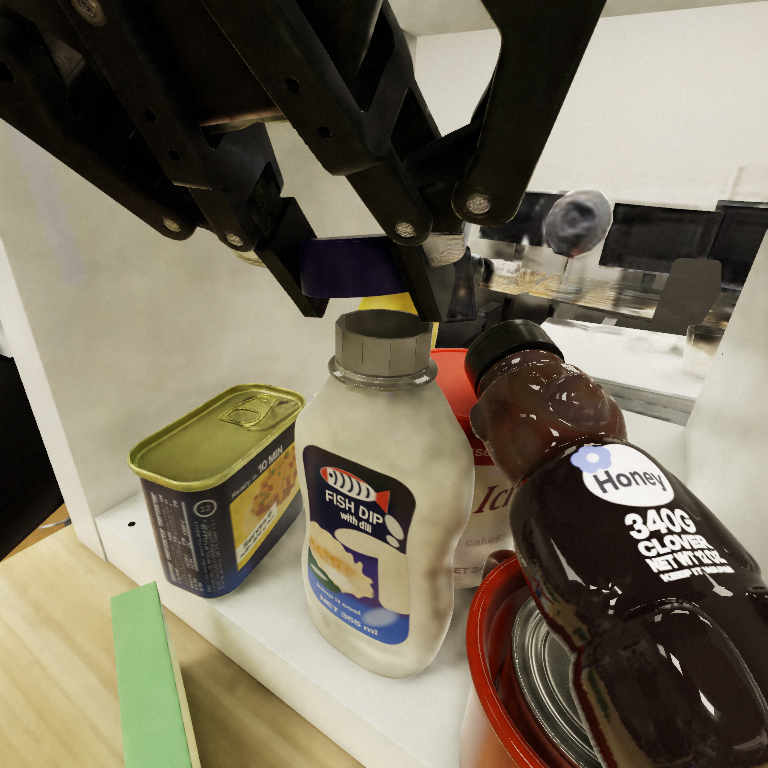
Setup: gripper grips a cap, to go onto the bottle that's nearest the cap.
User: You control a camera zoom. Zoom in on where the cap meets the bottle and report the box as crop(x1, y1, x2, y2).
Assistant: crop(230, 150, 470, 390)
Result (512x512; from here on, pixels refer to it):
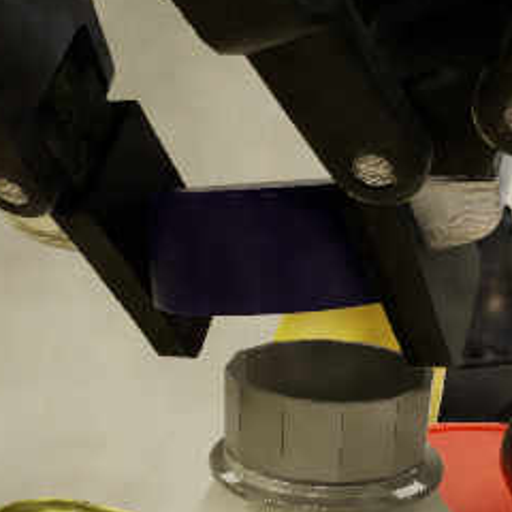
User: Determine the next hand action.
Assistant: Swing the cap's upper end 6 deg right and 6 deg to the near side, pivoting on its leading end. Shift the cap 0.008 m right and 0.005 m to the far side. Then slide it straight on.
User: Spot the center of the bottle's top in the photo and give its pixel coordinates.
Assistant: [331, 368]
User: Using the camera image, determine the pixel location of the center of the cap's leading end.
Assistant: [286, 297]
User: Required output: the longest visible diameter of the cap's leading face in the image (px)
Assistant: 263
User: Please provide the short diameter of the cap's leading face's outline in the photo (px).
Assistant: 36
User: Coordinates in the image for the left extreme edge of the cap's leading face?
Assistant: [155, 304]
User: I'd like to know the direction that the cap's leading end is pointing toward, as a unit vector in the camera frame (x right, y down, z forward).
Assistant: [0.05, 0.94, 0.34]
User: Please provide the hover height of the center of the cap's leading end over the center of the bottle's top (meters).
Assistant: 0.013
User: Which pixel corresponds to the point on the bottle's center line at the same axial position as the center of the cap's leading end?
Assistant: [335, 291]
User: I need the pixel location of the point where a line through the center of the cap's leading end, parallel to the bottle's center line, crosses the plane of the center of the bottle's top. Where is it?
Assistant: [284, 376]
